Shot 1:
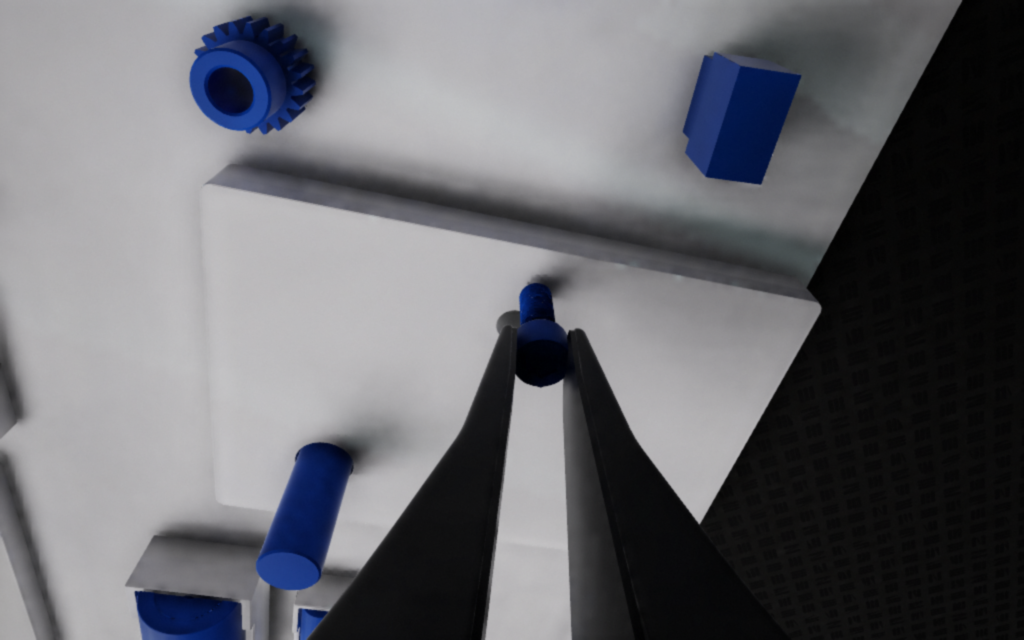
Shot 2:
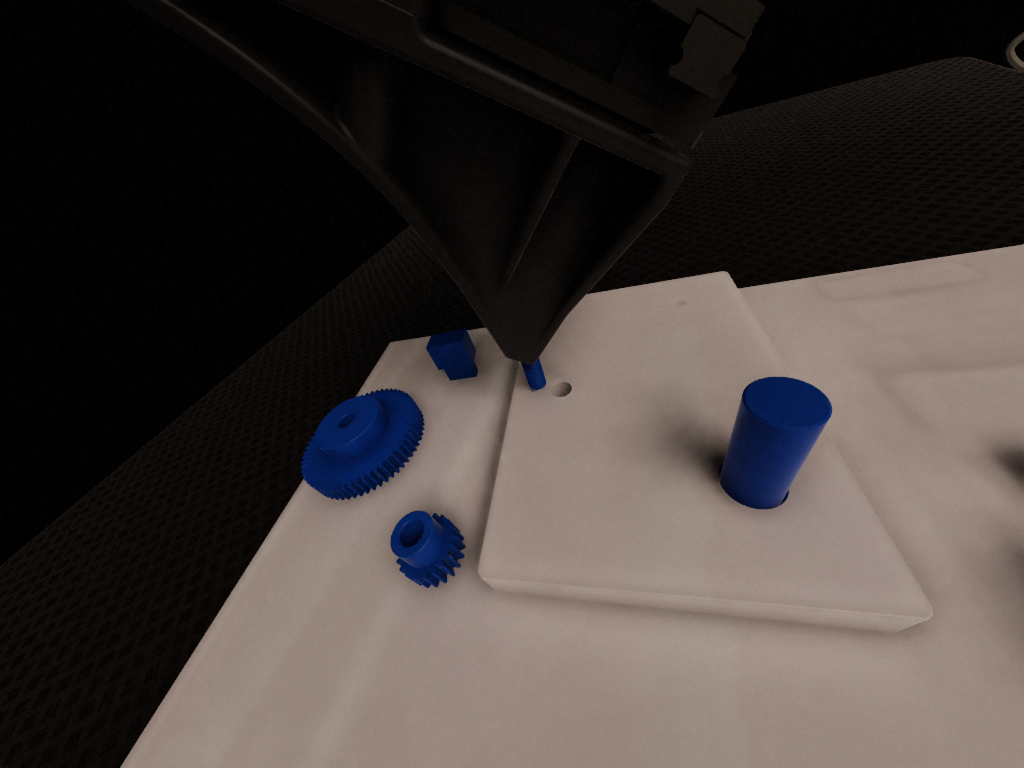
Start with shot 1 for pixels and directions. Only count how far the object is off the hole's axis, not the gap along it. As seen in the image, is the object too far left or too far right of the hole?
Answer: Too far right

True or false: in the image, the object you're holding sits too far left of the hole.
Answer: False

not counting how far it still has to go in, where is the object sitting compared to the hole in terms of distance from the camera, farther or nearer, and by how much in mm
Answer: nearer, 9.4 mm

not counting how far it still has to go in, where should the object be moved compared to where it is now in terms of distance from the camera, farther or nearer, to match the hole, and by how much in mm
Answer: farther, 9.4 mm
